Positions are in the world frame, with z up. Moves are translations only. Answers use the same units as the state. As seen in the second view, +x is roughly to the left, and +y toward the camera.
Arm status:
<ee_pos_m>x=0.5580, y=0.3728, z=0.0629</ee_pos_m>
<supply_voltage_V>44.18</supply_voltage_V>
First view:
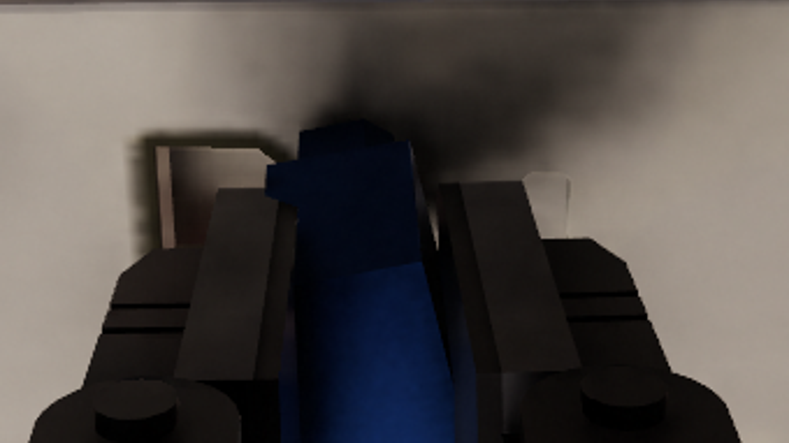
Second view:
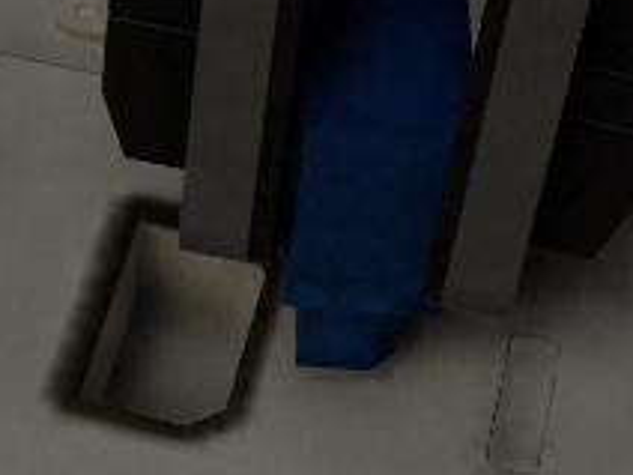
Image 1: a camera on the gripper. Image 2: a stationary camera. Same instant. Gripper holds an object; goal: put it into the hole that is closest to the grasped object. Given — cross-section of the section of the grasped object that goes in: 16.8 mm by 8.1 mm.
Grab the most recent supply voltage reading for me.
44.18 V
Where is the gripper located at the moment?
x=0.5580, y=0.3728, z=0.0629
